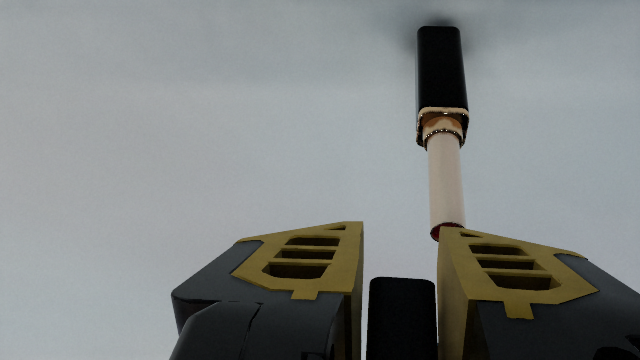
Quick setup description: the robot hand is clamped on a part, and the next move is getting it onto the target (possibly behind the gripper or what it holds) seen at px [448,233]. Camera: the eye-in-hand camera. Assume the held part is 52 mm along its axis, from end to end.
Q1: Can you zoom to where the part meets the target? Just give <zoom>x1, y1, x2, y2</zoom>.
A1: <zoom>320, 140, 540, 360</zoom>
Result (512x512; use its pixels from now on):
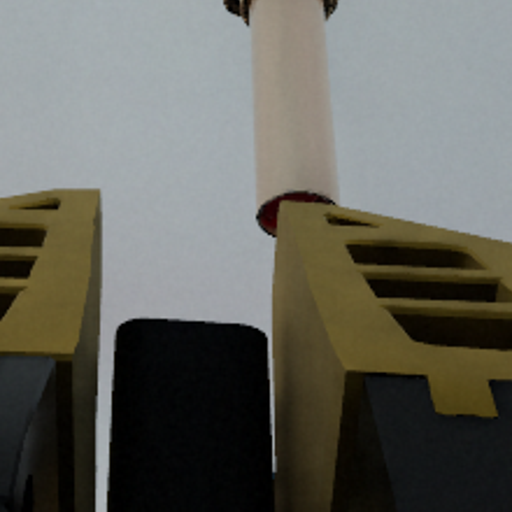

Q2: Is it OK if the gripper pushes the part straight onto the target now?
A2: No. Move the part 11.8 mm right and 2.6 mm farther from the camera. Then guide it straight on.

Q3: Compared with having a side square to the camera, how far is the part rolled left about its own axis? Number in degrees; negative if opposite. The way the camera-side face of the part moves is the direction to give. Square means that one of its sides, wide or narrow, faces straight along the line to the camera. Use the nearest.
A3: -4
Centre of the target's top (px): [298, 217]
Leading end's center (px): [188, 361]
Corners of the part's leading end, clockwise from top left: [116, 315], [271, 325], [255, 405], [111, 394]
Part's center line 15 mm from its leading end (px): [187, 502]
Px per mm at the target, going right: 9.3
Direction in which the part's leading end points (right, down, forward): [0.10, -0.73, 0.67]
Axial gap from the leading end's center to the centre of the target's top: 19.9 mm
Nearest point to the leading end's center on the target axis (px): [308, 376]
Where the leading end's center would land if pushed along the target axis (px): [189, 204]
